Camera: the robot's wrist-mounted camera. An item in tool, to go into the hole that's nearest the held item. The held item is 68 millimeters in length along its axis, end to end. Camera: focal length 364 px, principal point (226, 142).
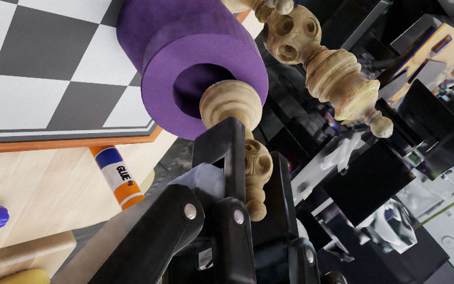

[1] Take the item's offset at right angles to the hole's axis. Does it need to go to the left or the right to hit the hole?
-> left
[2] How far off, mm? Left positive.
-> -10.2 mm
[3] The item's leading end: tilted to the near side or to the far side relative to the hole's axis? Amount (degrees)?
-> 1 degree to the far side
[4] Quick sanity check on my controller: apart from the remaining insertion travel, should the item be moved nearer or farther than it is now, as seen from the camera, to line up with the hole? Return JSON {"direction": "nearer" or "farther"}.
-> {"direction": "nearer"}
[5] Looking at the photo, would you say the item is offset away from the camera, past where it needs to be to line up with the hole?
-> Yes
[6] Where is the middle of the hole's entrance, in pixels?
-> (205, 93)
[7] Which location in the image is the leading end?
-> (229, 104)
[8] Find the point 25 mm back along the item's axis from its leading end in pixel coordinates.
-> (237, 136)
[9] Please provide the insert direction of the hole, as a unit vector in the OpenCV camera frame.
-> [-0.12, -0.65, 0.75]
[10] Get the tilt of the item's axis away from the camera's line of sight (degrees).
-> 34
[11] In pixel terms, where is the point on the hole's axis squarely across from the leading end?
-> (206, 94)
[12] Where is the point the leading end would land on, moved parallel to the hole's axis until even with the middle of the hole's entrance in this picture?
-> (229, 102)
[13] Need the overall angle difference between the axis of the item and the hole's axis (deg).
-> 1
